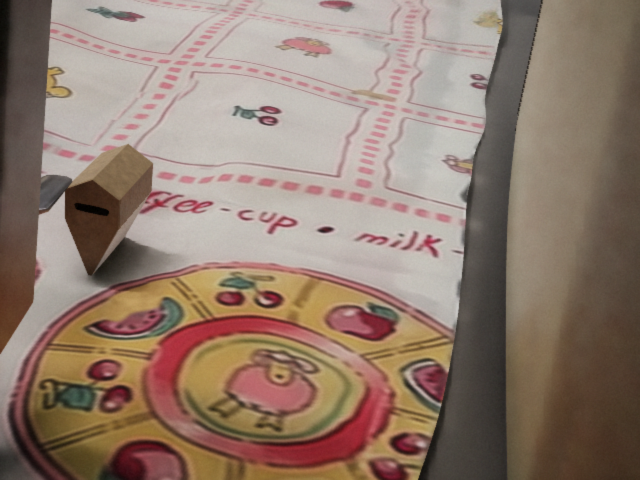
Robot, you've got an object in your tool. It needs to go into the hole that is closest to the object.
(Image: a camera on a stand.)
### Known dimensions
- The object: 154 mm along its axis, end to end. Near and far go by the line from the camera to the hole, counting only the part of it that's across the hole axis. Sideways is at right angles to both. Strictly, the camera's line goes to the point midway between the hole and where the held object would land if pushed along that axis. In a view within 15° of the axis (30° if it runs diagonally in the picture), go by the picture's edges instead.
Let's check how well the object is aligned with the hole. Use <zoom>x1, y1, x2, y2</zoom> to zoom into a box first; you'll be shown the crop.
<zoom>0, 70, 150, 220</zoom>
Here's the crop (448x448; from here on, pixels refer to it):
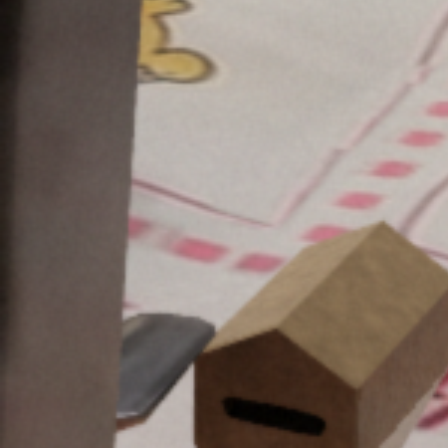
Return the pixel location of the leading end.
(179, 315)
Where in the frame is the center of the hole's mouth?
(273, 416)
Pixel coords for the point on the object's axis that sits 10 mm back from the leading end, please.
(141, 360)
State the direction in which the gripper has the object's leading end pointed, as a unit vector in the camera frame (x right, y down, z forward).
[0.06, -0.39, 0.92]
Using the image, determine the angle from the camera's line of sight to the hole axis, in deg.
34 deg
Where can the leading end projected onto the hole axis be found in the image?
(269, 421)
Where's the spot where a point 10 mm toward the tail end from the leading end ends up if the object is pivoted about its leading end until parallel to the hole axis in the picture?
(123, 367)
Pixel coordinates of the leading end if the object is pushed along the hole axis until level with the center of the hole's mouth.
(184, 311)
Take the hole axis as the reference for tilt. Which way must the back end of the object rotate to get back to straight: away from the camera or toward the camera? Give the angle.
Away from the camera, 9°
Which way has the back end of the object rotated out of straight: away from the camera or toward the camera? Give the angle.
Toward the camera, 9°
